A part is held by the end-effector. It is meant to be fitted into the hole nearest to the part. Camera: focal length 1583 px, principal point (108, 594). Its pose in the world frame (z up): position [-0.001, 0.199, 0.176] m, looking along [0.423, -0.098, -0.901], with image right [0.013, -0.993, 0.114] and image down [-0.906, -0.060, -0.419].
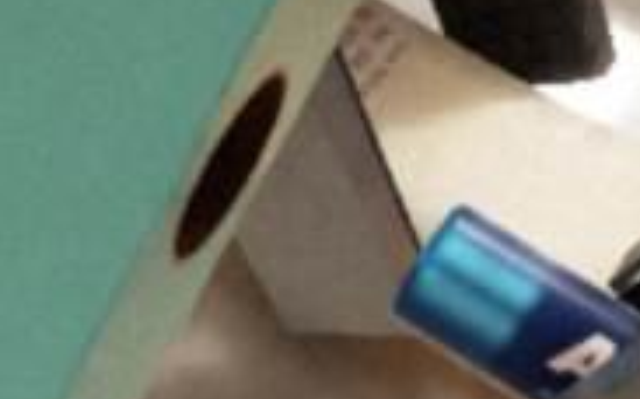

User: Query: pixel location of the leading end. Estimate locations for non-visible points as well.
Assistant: (421, 256)

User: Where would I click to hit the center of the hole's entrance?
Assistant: (230, 168)

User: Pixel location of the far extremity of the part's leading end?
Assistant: (423, 258)

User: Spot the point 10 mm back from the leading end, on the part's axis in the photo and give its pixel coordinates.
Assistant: (528, 323)

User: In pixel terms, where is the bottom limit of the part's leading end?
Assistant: (385, 312)

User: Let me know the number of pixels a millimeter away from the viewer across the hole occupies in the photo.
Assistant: 2.7

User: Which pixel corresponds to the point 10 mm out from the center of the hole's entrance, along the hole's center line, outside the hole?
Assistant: (340, 232)

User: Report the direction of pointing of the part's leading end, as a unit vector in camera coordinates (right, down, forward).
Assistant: [-0.83, -0.55, 0.10]

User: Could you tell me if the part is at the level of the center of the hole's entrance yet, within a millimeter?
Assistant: No

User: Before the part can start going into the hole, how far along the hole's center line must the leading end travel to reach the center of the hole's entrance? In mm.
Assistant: 15.8 mm

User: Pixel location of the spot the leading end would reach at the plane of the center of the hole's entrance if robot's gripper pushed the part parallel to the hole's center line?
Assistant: (253, 158)

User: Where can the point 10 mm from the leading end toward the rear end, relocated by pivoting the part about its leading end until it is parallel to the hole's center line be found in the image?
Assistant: (530, 320)

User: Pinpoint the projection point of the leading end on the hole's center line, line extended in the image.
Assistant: (404, 270)

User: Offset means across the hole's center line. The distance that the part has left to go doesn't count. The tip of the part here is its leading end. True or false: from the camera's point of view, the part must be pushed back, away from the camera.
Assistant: False

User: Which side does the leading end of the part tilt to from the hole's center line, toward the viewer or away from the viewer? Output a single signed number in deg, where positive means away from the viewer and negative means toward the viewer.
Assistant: -2

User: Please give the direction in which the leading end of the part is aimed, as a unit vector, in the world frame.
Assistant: [0.53, 0.85, 0.05]

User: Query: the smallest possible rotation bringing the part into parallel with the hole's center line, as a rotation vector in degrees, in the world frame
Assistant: [-2, 1, 0]
